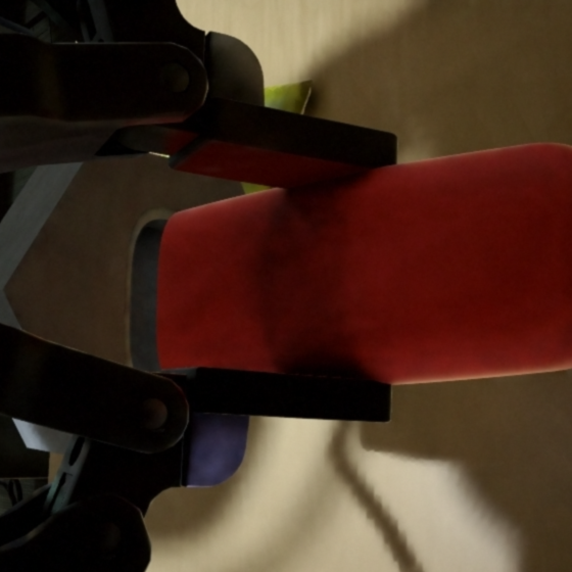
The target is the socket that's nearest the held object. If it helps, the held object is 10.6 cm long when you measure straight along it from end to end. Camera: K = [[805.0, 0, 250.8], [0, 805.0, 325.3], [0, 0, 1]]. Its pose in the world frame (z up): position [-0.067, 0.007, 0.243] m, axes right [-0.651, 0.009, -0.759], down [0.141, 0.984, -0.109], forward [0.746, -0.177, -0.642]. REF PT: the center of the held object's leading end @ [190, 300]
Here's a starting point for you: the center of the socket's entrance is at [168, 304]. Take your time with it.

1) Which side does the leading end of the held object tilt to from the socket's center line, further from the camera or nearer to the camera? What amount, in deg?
Further, 1°
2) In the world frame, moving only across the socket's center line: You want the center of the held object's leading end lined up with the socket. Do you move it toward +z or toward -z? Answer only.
-z
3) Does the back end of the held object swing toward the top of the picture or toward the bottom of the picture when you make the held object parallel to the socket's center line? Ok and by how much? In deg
Down, 1°
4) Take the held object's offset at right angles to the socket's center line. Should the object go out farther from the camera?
Yes
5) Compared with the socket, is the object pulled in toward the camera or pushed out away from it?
Pulled in
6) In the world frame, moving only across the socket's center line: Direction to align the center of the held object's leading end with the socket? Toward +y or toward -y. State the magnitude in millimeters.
-y, 2.4 mm
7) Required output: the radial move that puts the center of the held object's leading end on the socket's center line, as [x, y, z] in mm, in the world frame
[-0.3, -2.4, -14.8]
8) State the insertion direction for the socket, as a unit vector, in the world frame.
[0.99, -0.11, 0.00]
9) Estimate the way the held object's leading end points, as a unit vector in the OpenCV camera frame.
[-0.64, 0.05, 0.77]
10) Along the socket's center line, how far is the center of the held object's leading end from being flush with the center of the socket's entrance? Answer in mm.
31.0 mm
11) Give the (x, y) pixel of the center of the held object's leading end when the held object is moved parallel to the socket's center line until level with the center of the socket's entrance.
[122, 306]
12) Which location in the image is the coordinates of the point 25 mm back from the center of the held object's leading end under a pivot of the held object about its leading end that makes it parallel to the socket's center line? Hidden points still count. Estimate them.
[259, 293]
